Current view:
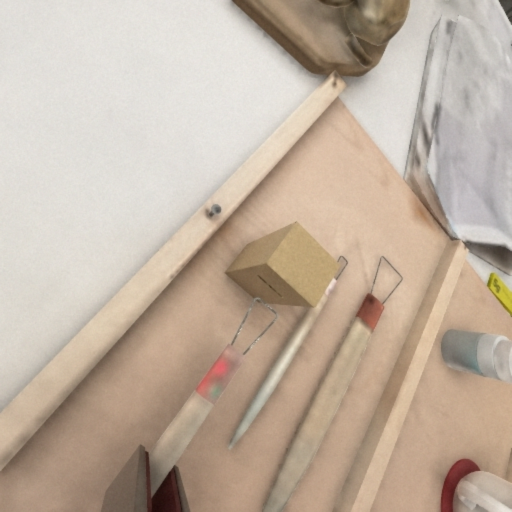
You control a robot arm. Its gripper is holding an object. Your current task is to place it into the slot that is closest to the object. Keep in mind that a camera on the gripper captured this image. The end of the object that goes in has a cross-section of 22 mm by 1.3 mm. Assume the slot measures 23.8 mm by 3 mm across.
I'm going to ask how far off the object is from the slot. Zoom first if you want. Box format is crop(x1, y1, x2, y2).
crop(110, 170, 330, 390)
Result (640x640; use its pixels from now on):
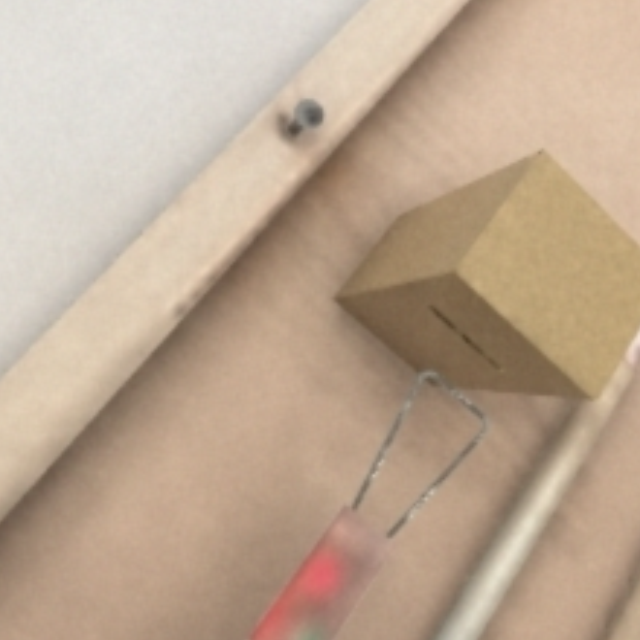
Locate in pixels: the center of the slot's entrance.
[466, 339]
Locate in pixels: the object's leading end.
[460, 393]
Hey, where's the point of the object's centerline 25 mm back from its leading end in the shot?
[397, 484]
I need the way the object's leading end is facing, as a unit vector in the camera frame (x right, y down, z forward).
[0.58, -0.74, 0.34]
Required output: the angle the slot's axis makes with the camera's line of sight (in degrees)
73
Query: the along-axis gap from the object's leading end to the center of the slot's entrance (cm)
0.97
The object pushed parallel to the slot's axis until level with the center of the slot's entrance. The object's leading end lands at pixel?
[483, 360]
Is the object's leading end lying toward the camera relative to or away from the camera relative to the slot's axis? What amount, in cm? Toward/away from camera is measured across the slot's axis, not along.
Hard to tell from this view: somewhere between 0.30 cm away and 1.30 cm away. A closer look or another angle would help.
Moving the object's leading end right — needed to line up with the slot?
No
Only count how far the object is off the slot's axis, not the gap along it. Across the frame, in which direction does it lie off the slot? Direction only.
right
